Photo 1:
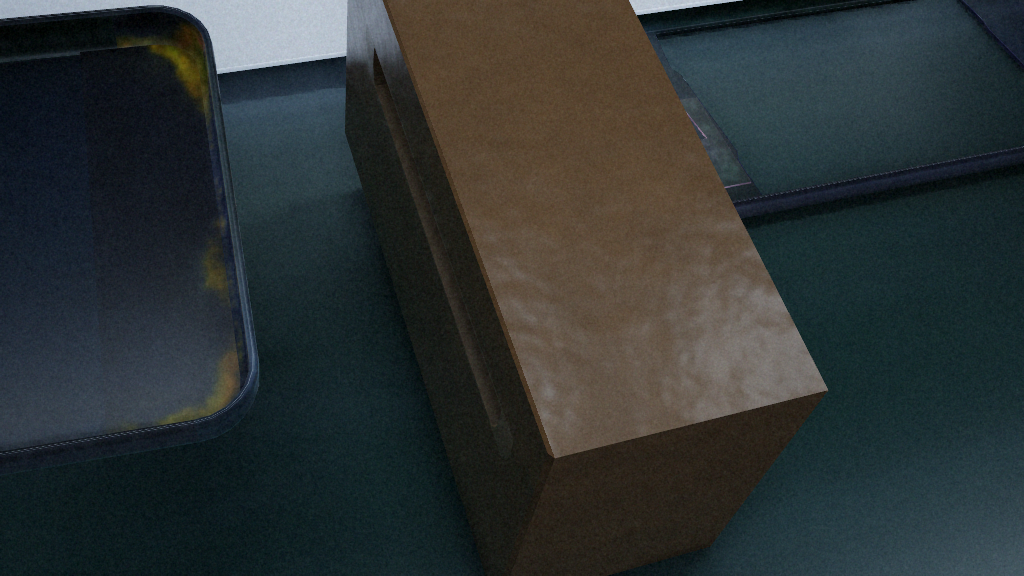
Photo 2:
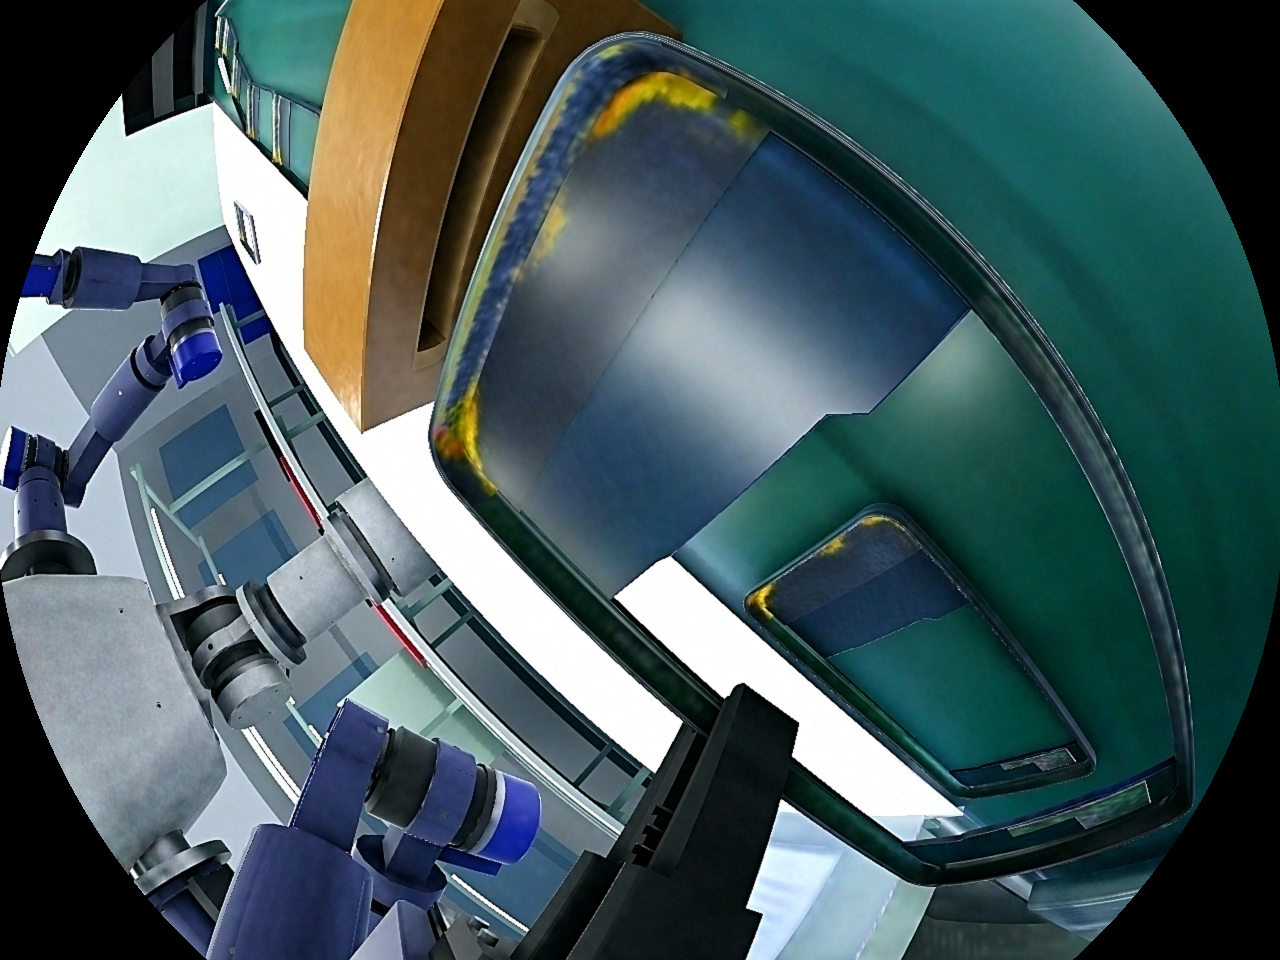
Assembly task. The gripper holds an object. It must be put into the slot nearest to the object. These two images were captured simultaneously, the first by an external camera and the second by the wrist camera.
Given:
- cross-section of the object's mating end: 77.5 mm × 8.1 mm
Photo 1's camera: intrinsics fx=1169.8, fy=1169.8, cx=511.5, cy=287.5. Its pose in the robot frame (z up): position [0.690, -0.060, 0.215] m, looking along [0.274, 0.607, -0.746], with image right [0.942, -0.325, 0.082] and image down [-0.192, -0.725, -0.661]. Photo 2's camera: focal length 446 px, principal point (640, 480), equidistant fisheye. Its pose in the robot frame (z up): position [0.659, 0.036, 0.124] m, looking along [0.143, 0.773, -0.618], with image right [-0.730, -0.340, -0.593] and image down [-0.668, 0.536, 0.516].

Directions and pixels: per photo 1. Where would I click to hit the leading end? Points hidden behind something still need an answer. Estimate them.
(235, 197)
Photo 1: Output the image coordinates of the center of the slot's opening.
(429, 226)
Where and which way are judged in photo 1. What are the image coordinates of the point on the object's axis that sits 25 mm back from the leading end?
(64, 219)
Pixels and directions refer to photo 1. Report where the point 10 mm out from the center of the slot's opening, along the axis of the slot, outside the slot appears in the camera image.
(373, 236)
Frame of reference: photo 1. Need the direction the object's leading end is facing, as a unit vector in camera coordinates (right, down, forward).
[0.97, -0.15, 0.21]
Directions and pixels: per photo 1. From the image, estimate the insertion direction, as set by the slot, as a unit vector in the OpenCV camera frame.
[0.94, -0.19, 0.27]
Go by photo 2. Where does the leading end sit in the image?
(486, 281)
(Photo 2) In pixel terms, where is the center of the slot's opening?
(465, 202)
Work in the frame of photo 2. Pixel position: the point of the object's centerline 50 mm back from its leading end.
(756, 537)
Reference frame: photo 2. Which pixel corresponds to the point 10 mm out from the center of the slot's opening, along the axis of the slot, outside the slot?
(492, 219)
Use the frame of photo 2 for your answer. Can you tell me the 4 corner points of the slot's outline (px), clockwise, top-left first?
(514, 20), (549, 32), (445, 343), (416, 353)
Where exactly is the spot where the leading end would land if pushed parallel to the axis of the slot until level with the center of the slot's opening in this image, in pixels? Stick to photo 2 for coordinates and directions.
(388, 204)
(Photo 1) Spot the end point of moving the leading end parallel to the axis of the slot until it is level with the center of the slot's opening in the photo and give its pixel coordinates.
(439, 163)
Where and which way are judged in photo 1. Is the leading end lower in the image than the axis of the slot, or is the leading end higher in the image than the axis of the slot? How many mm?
higher, 10 mm
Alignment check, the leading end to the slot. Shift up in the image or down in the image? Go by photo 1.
down
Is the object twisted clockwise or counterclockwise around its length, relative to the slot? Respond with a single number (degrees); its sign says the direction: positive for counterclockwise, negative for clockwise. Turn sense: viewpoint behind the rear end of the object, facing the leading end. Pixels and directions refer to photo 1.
-1
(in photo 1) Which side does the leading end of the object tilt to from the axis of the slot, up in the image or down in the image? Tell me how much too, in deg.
down, 2 degrees
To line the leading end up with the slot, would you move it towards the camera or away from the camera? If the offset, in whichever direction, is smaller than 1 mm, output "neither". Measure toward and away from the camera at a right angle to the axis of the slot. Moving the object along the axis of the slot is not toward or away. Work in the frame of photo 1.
away
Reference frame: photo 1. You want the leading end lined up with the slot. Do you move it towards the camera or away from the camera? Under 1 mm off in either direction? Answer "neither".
away
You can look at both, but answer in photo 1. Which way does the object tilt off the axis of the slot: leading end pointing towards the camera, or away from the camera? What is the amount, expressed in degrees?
towards, 4 degrees
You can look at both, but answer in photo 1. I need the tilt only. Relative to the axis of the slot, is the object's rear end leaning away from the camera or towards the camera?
away
